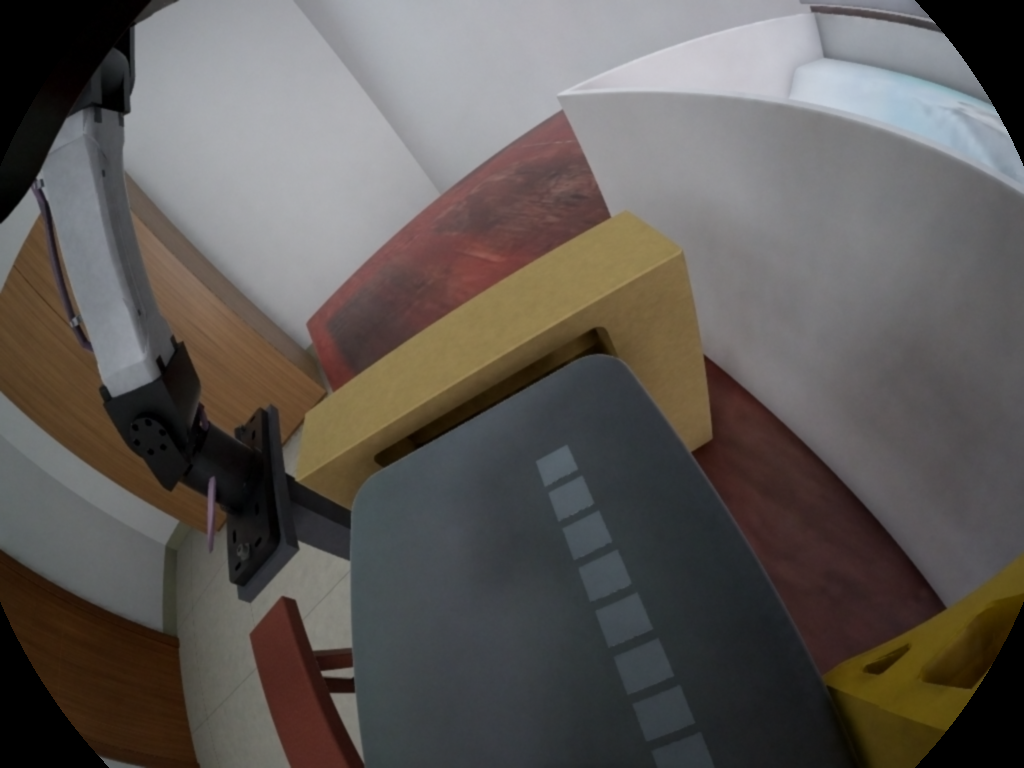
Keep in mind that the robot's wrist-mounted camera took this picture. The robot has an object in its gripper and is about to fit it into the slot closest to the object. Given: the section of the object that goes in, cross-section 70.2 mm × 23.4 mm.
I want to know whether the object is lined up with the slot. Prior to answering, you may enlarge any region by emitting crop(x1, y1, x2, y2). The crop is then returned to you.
crop(190, 138, 820, 768)
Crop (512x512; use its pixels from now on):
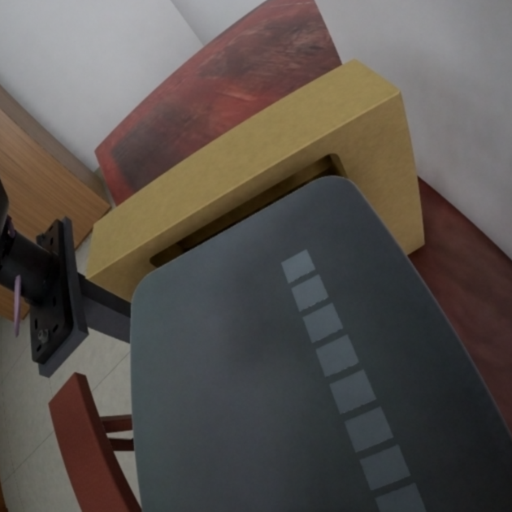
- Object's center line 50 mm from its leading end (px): [292, 422]
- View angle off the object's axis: 48 degrees
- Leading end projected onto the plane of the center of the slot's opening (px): [237, 222]
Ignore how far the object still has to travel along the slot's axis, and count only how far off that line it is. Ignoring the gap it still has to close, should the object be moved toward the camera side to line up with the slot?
No
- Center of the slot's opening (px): [251, 230]
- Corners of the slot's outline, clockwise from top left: [145, 260], [335, 149], [356, 197], [189, 287]
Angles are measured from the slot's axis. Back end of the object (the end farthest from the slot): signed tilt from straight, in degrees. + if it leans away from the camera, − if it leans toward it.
-4°
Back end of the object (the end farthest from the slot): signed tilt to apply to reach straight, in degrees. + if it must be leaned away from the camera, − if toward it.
4°
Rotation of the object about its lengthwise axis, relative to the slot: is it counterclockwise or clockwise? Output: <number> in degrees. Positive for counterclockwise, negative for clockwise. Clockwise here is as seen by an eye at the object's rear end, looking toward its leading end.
-1
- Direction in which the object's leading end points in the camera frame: [-0.22, -0.61, 0.76]
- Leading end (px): [244, 249]
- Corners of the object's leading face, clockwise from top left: [138, 275], [326, 169], [349, 220], [184, 306]
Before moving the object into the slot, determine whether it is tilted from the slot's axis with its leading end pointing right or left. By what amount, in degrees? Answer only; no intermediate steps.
0 degrees
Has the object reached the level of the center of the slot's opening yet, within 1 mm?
No
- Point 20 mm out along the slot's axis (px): [266, 280]
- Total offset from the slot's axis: 6.3 mm
